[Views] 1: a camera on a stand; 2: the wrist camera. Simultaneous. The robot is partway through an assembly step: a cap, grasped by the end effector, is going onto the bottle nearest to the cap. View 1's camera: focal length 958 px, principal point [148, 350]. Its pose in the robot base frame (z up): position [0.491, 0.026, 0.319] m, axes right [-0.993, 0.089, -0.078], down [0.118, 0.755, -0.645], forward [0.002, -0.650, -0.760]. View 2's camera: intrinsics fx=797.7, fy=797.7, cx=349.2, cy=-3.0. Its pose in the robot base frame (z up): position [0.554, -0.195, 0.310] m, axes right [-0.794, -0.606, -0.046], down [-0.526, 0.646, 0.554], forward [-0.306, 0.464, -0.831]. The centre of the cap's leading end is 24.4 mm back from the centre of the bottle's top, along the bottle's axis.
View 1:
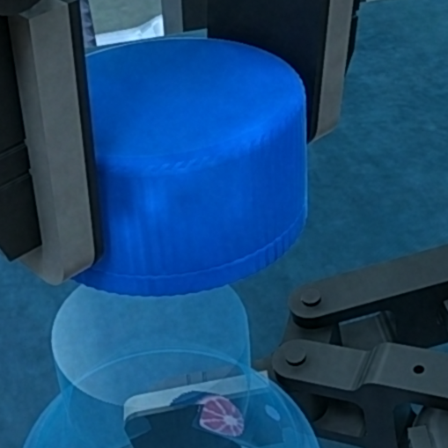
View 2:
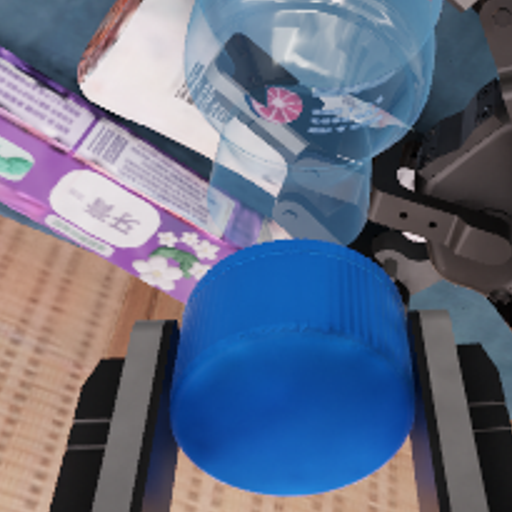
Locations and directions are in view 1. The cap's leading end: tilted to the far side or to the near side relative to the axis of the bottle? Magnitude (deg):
Near side, 10 degrees

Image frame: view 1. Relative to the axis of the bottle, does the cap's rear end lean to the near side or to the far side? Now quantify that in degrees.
Far side, 10 degrees

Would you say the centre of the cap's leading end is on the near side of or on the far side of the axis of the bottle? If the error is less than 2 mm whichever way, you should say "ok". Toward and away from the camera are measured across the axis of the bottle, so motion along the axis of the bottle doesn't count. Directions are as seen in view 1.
ok

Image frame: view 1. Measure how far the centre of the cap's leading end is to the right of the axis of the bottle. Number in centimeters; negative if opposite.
0.51

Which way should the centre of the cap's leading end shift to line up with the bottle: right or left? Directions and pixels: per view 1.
Left
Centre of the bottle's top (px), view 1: [149, 328]
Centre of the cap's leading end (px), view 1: [170, 217]
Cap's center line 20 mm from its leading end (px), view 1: [157, 92]
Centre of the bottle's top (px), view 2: [287, 207]
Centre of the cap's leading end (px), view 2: [294, 322]
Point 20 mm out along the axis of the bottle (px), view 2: [275, 290]
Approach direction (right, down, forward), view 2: [0.05, -0.55, 0.83]
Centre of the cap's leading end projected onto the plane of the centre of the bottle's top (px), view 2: [306, 218]
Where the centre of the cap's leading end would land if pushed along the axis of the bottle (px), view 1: [179, 324]
